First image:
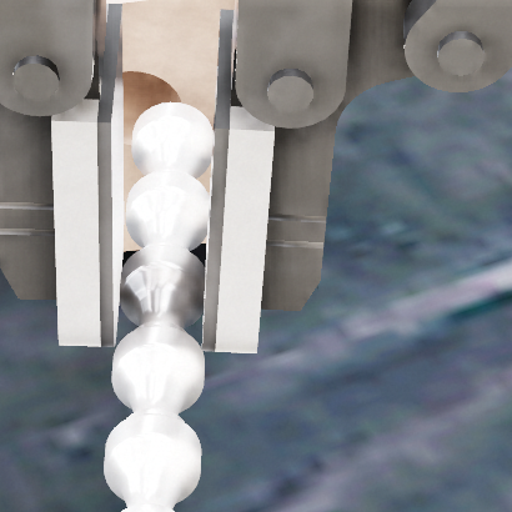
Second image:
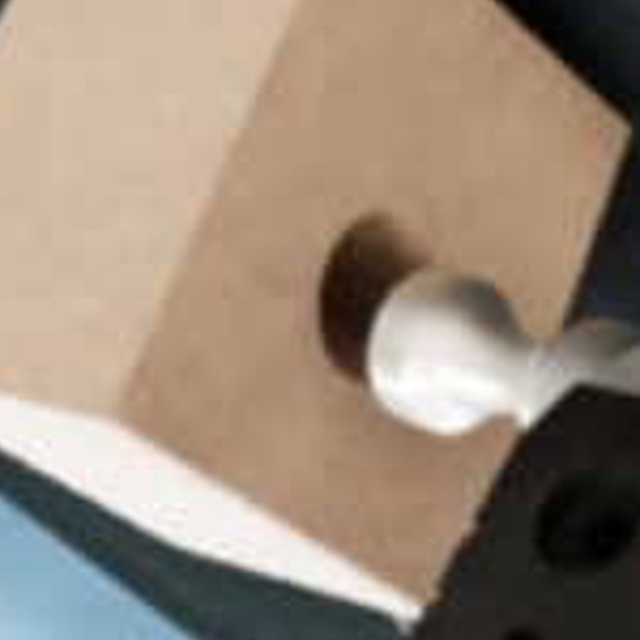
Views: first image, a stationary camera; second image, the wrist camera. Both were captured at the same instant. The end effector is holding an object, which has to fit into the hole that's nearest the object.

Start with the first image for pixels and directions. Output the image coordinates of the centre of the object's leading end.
(173, 134)
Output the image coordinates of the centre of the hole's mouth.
(134, 108)
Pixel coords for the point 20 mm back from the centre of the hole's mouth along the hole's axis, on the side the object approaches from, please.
(124, 203)
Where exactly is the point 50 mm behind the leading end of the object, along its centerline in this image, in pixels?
(158, 366)
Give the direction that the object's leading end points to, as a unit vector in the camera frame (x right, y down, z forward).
[-0.02, -0.60, 0.80]
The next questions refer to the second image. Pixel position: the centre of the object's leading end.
(423, 342)
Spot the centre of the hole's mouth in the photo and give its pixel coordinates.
(378, 296)
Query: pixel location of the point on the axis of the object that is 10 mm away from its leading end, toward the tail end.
(520, 375)
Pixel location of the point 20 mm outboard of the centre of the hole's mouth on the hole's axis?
(577, 330)
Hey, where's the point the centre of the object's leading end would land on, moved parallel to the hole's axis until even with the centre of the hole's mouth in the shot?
(298, 318)
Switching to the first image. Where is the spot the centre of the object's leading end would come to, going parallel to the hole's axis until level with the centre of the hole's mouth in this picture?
(178, 74)
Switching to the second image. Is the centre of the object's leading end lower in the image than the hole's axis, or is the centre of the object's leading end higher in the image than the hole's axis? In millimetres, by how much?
Lower, 3 mm
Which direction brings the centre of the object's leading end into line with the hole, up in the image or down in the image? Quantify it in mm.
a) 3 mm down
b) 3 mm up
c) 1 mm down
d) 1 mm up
b
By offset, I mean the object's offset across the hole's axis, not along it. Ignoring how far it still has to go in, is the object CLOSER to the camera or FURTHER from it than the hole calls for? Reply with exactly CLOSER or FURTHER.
CLOSER
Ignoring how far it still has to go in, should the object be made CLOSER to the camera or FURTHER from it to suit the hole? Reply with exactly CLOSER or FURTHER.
FURTHER
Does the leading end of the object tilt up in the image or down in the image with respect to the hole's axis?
Up
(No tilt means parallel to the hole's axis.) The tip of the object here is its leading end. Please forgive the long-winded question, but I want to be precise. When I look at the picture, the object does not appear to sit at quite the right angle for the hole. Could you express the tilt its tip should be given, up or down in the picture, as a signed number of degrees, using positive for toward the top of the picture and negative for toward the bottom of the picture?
-6°
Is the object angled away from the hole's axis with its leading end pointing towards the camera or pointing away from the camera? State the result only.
Away
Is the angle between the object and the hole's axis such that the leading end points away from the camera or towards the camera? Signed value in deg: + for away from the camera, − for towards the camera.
4
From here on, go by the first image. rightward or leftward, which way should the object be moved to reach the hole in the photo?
leftward
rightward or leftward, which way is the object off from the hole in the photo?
rightward
